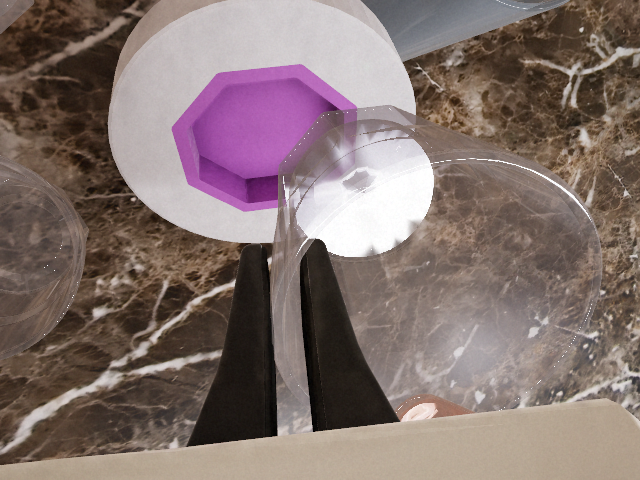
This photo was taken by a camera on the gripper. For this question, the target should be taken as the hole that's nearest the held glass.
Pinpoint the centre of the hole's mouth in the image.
(269, 147)

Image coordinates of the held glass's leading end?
(359, 185)

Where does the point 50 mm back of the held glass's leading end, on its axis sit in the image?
(394, 242)

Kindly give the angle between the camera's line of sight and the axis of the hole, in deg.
40 degrees

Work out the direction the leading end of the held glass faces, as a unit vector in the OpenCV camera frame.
[-0.15, -0.45, 0.88]

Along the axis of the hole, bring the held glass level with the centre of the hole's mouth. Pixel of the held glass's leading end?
(343, 131)

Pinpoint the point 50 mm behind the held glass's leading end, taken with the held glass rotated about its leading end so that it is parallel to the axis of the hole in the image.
(389, 288)

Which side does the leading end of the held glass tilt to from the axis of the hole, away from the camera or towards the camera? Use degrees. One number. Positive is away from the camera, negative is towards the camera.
23
